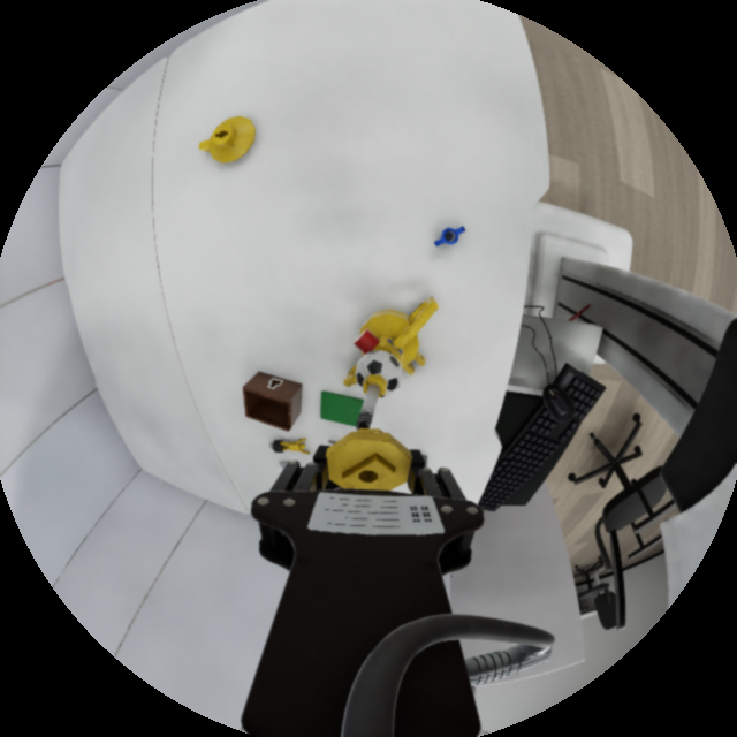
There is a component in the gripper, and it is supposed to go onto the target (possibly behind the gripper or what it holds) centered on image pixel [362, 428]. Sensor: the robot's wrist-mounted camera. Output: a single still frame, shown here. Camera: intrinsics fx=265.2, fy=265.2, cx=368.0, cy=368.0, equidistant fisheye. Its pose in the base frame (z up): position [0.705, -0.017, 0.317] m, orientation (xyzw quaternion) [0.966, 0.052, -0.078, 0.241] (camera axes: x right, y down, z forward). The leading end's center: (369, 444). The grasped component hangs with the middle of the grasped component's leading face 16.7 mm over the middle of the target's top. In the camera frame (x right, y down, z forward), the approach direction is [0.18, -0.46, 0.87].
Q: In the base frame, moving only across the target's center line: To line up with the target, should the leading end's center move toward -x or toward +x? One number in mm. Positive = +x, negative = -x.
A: -7.7

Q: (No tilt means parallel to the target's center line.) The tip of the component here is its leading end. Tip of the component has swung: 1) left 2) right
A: 1

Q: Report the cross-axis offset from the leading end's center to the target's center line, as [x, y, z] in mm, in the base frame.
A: [-7.7, -2.4, 0.0]

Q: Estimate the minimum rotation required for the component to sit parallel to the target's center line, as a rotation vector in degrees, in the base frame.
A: [1, -9, 0]

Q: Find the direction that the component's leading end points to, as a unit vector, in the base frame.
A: [-0.16, -0.02, -0.99]

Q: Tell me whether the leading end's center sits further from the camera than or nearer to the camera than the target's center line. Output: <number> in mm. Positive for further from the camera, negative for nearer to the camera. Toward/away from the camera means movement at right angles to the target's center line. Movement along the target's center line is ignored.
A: -3.5

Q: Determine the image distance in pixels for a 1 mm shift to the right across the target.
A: 1.4

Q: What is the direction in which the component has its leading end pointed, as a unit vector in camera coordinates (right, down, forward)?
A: [0.02, -0.46, 0.89]

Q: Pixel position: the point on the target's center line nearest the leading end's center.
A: (357, 445)
